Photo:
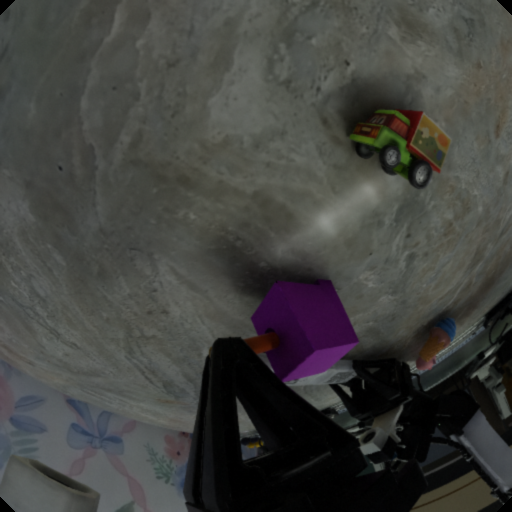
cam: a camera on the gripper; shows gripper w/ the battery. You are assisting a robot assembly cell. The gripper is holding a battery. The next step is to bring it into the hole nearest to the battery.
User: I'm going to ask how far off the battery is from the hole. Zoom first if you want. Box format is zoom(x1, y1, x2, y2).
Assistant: zoom(220, 270, 320, 370)
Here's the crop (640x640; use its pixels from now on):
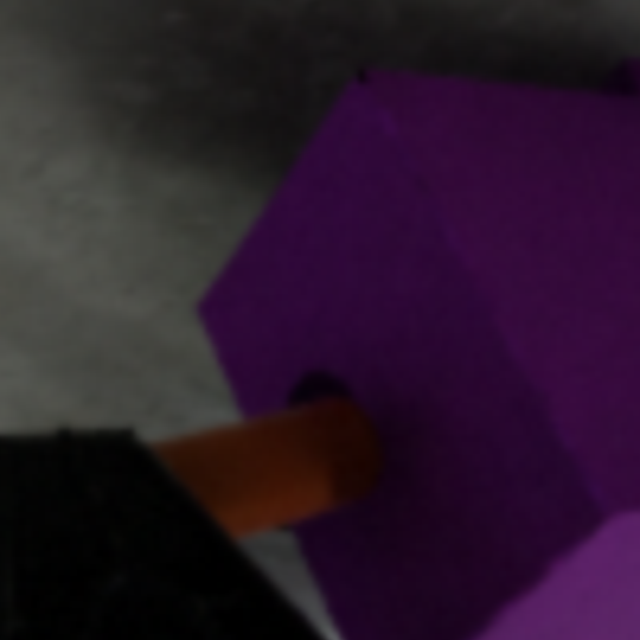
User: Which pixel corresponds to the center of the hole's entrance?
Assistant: (321, 433)
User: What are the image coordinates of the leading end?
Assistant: (349, 447)
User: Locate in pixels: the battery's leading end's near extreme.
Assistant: (387, 444)
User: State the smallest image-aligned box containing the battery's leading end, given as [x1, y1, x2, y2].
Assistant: [312, 394, 388, 499]
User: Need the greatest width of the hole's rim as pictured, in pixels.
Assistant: 127
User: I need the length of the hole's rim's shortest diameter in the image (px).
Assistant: 78
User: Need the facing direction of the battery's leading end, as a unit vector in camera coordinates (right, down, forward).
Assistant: [0.77, 0.01, 0.64]
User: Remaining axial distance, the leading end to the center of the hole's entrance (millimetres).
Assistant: 2.0 mm
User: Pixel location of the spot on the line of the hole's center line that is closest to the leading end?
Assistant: (305, 434)
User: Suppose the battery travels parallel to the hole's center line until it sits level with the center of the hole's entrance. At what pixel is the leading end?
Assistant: (366, 446)
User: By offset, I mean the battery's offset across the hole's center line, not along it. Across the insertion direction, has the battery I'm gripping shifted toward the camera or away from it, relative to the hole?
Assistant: It has shifted toward the camera.
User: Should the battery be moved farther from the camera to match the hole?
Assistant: Yes
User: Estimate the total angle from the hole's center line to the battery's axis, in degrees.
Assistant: 10
